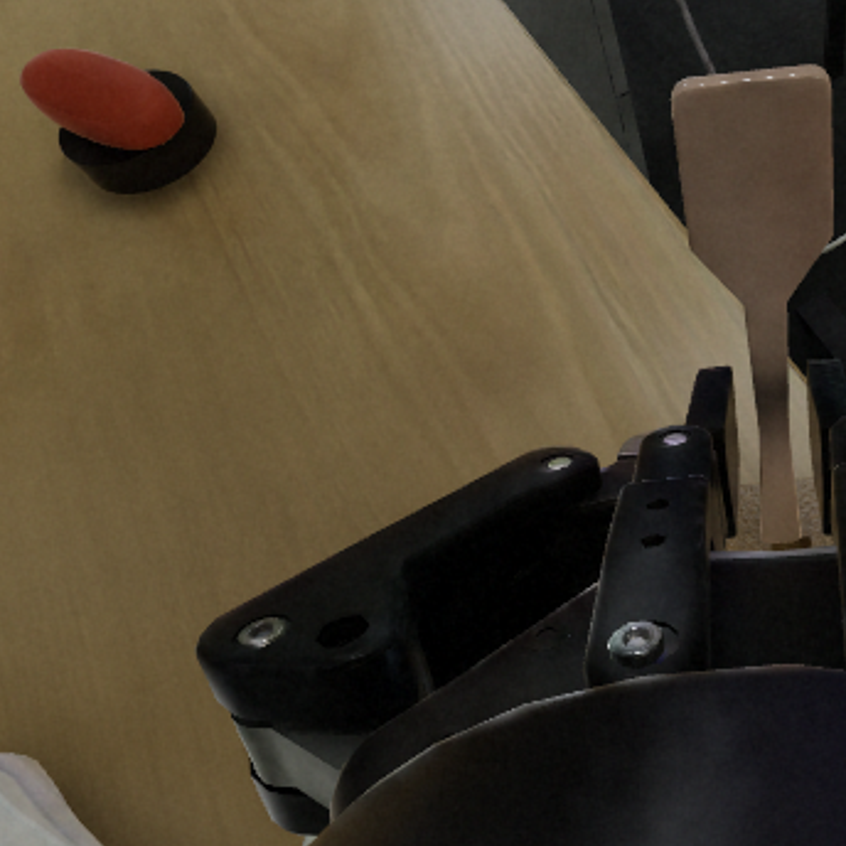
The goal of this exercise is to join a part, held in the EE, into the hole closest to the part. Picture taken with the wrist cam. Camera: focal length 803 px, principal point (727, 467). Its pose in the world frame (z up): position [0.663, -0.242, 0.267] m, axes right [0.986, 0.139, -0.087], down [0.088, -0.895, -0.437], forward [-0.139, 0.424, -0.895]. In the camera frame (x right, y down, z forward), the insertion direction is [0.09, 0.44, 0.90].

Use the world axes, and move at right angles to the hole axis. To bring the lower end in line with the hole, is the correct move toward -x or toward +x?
+x
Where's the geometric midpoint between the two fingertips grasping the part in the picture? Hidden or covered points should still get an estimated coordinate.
(772, 406)
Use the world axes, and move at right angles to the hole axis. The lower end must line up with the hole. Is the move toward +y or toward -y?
+y
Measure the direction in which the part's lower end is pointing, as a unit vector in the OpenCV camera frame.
[0.09, 0.50, 0.86]
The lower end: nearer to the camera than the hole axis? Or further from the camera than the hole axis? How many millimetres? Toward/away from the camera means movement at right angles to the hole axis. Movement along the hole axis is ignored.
Nearer, 2 mm
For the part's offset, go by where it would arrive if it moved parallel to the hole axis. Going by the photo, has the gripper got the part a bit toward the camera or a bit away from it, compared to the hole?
A bit toward the camera, 2 mm.
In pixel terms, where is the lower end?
(781, 539)
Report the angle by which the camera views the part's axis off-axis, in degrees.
25 degrees
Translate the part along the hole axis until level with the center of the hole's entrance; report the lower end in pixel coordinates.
(782, 549)
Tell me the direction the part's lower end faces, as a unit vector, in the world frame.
[0.01, -0.07, -1.00]
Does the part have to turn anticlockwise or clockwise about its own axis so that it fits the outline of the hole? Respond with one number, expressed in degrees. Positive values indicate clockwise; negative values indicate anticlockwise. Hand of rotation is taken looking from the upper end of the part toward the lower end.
-2
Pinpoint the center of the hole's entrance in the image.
(791, 543)
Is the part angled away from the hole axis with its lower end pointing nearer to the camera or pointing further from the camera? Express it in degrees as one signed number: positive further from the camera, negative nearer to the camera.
-4
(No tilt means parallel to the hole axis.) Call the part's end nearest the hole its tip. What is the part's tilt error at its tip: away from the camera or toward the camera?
The tip is off by 4° toward the camera.
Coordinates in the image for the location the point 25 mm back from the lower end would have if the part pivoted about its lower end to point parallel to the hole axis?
(778, 505)
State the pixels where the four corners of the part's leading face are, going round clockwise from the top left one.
(762, 536), (799, 533), (800, 542), (763, 545)
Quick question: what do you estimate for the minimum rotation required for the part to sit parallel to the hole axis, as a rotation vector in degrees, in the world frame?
[4, 1, 0]
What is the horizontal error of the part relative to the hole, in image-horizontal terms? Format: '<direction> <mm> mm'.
left 3 mm
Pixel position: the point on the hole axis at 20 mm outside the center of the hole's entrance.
(789, 518)
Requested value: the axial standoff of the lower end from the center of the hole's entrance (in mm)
9 mm
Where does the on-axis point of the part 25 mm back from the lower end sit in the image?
(778, 499)
